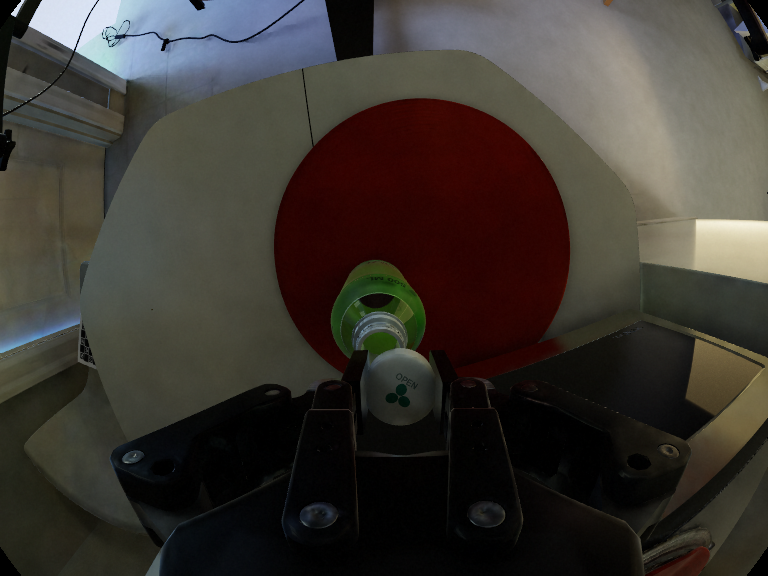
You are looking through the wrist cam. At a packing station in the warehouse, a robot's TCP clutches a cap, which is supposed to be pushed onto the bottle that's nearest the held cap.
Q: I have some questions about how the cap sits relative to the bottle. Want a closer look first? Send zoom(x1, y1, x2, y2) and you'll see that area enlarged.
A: zoom(340, 320, 470, 450)
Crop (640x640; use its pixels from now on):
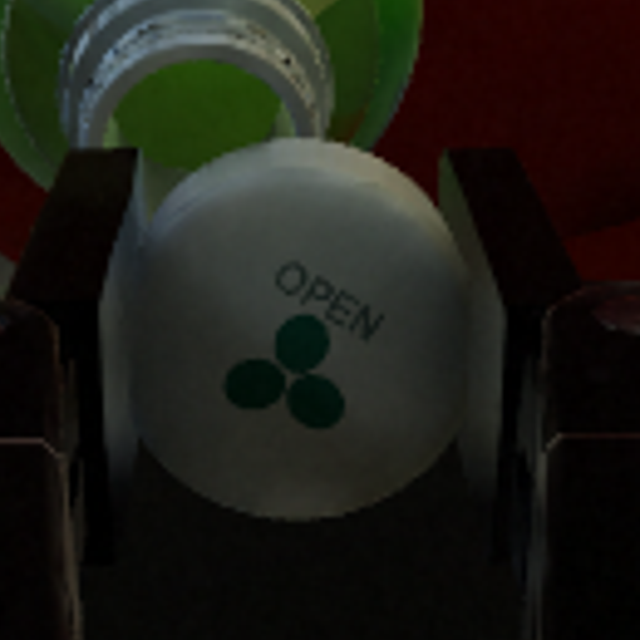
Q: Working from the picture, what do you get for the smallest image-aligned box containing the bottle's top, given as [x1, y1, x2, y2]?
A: [84, 43, 317, 259]
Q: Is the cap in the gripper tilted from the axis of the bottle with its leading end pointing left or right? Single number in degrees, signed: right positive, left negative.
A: +3
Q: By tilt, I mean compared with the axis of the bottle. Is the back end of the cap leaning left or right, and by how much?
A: Left, 3°
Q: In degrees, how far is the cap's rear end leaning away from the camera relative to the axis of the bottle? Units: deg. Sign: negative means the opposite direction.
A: -12
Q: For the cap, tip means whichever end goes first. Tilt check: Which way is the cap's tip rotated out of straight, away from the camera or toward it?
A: The tip is rotated 12° away from the camera.
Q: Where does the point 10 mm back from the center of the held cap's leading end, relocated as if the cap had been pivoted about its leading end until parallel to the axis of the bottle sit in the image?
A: [307, 351]
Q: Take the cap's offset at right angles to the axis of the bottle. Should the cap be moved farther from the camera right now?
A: No
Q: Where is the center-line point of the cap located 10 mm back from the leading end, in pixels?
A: [297, 328]
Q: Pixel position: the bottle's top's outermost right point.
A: [318, 136]
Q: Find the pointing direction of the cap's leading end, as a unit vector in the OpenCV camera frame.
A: [0.05, 0.05, 1.00]
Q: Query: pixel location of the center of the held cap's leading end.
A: [296, 300]
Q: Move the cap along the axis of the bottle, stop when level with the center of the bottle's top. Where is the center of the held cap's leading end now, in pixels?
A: [273, 185]
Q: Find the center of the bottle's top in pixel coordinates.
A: [200, 154]
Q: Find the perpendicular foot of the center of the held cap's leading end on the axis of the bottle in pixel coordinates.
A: [210, 264]
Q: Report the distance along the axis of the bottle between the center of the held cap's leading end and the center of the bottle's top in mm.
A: 28.2 mm
